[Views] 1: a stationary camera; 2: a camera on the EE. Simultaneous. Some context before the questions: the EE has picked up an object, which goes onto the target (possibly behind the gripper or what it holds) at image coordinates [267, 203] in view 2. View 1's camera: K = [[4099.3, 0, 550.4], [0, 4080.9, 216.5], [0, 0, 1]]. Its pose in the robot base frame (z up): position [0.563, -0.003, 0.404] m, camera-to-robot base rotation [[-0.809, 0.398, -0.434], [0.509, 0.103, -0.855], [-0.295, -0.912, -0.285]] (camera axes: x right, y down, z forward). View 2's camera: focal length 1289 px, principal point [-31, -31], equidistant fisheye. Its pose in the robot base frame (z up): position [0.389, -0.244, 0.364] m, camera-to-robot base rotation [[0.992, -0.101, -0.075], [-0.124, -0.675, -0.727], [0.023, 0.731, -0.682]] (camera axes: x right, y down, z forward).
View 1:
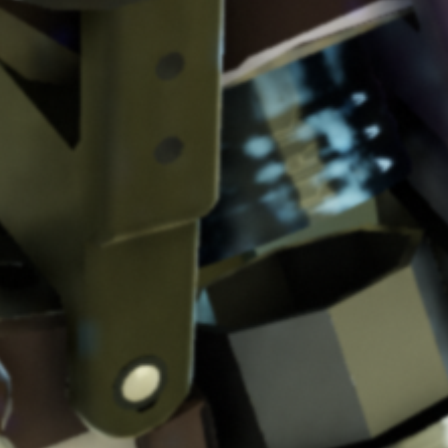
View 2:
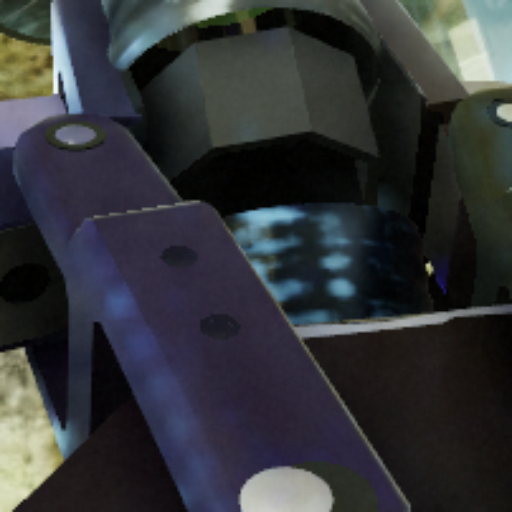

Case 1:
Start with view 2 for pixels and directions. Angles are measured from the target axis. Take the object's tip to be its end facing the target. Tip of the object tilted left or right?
Right
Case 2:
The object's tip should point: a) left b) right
a
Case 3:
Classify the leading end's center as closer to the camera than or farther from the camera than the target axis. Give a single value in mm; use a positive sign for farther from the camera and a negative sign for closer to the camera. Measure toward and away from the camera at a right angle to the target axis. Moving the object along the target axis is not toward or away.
3
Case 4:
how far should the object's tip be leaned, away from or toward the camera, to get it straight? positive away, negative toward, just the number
+9.5°
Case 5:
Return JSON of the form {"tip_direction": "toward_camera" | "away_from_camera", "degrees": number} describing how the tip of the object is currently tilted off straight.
{"tip_direction": "toward_camera", "degrees": 9.5}
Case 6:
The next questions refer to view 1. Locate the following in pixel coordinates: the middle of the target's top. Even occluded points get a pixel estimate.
[299, 277]
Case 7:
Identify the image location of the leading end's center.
[263, 227]
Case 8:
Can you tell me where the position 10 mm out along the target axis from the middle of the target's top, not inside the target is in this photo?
[267, 186]
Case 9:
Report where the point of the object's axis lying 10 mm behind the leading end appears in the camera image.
[227, 135]
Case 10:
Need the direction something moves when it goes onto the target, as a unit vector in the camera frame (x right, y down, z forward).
[0.30, 0.91, 0.29]
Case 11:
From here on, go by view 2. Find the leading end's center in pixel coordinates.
[276, 259]
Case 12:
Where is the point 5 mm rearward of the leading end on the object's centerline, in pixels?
[281, 302]
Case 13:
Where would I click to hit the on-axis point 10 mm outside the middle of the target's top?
[281, 282]
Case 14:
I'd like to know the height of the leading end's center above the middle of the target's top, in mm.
5
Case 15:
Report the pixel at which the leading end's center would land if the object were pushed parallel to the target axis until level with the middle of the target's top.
[269, 218]
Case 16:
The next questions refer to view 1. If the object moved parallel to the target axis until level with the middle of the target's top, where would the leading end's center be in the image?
[280, 275]
